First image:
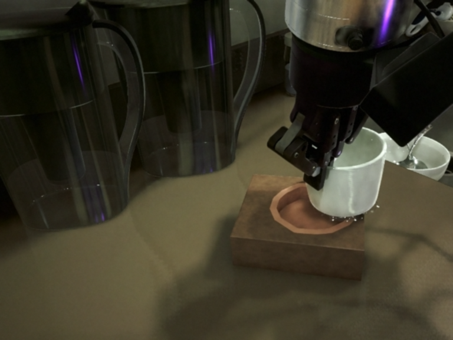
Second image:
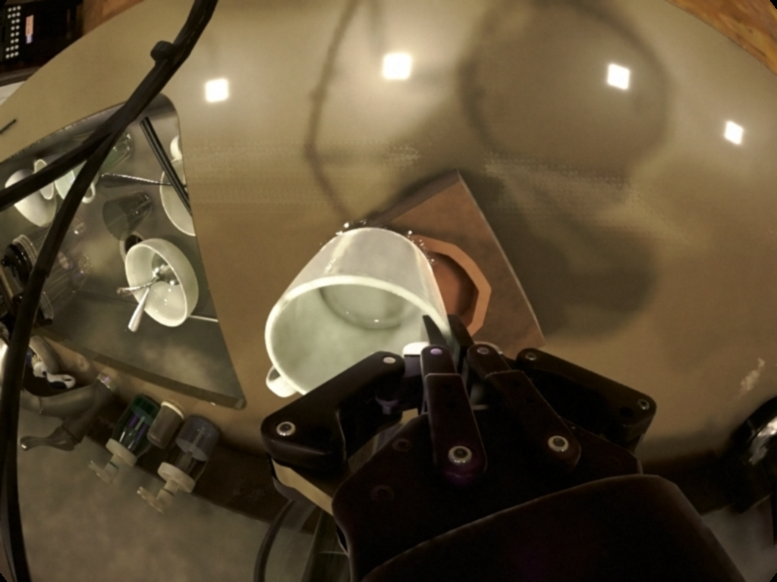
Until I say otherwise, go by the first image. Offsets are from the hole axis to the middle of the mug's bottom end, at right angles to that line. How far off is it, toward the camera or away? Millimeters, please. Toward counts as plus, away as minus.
-10.3 mm
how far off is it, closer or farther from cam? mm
farther, 10.3 mm
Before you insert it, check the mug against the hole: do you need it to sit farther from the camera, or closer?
Closer
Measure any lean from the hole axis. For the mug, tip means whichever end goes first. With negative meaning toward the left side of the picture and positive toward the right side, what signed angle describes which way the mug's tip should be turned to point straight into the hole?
-4°
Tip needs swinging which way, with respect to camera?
Toward the camera.
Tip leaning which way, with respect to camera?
Away from the camera.
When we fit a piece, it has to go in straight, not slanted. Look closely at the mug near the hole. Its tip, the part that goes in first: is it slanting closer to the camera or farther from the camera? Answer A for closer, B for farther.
B
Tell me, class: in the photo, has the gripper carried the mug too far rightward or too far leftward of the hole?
It has carried it too far rightward.
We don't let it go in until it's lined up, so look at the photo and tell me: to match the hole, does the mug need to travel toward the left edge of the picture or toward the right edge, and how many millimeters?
Toward the left edge, 32.6 mm
